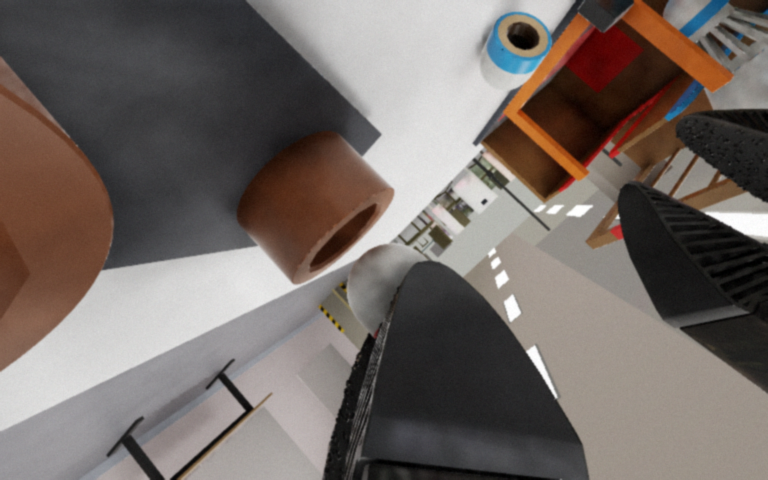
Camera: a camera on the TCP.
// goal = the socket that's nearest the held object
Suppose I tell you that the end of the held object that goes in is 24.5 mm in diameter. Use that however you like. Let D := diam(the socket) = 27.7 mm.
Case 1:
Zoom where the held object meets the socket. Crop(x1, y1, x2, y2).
crop(280, 160, 430, 310)
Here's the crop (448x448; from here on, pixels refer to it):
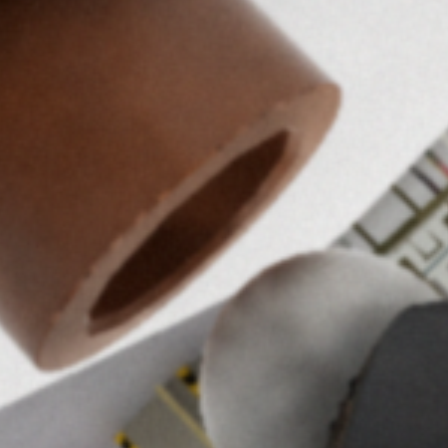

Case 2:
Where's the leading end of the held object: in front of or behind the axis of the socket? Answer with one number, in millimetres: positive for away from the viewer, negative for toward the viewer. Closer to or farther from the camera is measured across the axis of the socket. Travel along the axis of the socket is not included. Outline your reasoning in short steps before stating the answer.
Leading end at (243, 291), socket at (198, 233)
Gap along the axis ≈ 7.7 mm
Pushed straight in, it lands at (193, 238)
Its miss has a component of 0.2 px toward the viewer
Scale that way ≈ 1.89 px/mm
Offset = 0.2 / 1.89 = 0.1 mm
Final answer: -0.1

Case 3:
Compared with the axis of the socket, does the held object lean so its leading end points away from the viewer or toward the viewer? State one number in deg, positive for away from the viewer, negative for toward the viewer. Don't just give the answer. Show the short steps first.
If it were straight, the held object would be seen about 83° from end-on
It's seen about 74° from end-on
Its tail end leans 83 - 74 = 9° toward the viewer, so its leading end points away from the viewer
Final answer: 9
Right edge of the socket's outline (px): (301, 136)
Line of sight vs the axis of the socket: 79°
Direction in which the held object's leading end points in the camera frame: [-0.70, -0.67, 0.27]
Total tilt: 9°
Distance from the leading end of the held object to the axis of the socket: 0.8 mm
